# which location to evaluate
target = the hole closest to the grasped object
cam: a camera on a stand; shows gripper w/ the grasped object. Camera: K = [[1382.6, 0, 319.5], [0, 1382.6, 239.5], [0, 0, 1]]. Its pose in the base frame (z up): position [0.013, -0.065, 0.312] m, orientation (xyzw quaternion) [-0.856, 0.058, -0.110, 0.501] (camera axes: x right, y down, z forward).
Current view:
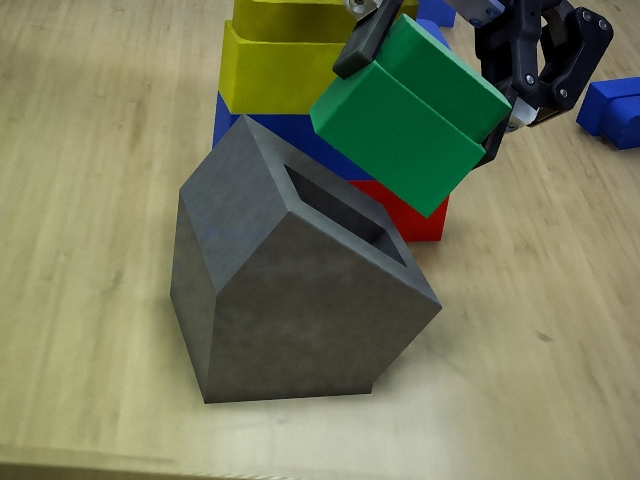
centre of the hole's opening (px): (345, 215)
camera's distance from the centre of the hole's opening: 61.4 cm

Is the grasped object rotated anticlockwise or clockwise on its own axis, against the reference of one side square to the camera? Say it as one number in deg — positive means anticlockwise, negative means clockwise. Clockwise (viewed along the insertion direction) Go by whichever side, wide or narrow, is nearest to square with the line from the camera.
19
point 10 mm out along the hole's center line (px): (360, 199)
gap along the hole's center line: 27 mm

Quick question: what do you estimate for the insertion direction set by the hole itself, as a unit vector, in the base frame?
[-0.54, 0.00, -0.84]
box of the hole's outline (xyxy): [282, 163, 408, 268]

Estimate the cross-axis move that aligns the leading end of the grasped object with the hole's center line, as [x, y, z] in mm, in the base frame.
[11.5, 8.9, -7.4]
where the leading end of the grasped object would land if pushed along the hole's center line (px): (327, 210)

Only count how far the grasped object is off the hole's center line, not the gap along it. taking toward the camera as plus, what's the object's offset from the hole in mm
+14 mm

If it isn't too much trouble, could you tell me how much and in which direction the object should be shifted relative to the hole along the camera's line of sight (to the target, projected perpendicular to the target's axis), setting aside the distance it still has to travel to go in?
14 mm away from the camera

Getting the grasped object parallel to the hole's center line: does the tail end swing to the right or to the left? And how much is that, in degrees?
0 degrees

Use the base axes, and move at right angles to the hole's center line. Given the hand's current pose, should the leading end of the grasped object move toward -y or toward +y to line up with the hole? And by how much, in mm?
+y, 9 mm
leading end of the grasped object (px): (367, 164)
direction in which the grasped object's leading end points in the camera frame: [-0.64, 0.73, 0.25]

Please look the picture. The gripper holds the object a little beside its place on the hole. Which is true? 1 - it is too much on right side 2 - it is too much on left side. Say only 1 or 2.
2

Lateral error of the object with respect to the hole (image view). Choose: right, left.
Left
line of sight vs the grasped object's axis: 79 degrees

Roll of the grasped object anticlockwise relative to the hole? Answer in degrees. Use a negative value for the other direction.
-13
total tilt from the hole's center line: 1 degree
